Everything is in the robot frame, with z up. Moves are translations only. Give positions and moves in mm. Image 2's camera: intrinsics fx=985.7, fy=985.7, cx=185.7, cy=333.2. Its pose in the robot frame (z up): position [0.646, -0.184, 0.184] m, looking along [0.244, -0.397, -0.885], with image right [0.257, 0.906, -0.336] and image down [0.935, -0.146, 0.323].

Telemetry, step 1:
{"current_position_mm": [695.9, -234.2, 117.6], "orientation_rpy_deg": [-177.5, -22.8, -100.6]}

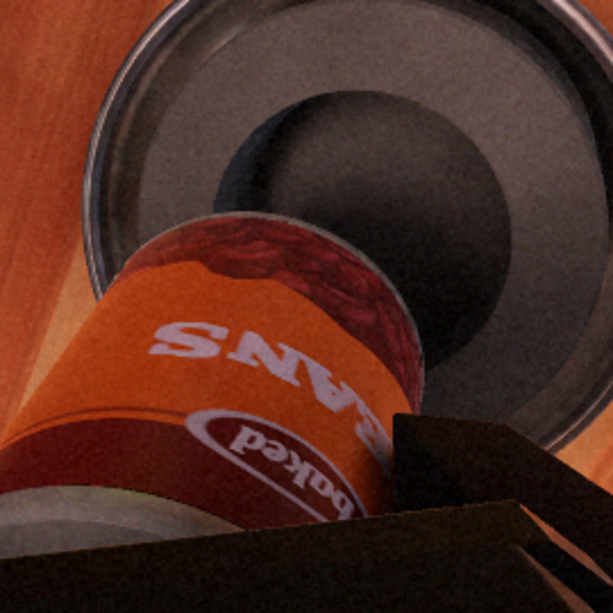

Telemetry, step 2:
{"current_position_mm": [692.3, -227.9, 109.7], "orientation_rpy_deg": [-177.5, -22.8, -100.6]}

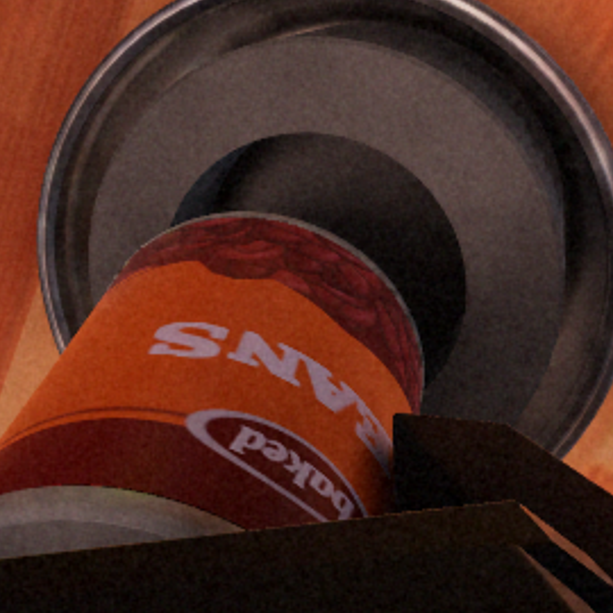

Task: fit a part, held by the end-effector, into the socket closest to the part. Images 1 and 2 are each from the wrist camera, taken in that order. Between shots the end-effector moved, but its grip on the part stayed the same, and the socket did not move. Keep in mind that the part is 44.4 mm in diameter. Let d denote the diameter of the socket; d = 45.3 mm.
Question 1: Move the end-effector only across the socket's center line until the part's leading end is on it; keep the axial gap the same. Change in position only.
[-5.2, 4.4, 0.0]
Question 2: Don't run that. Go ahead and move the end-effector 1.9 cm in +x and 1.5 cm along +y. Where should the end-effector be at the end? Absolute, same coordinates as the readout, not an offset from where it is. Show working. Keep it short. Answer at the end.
Now at [692.3, -227.9, 109.7]
Move by [19.0, 15.0, 0.0]
x: 692.3 + 19.0 = 711.3
y: -227.9 + 15.0 = -212.9
z: 109.7 + 0.0 = 109.7
=> [711.3, -212.9, 109.7]
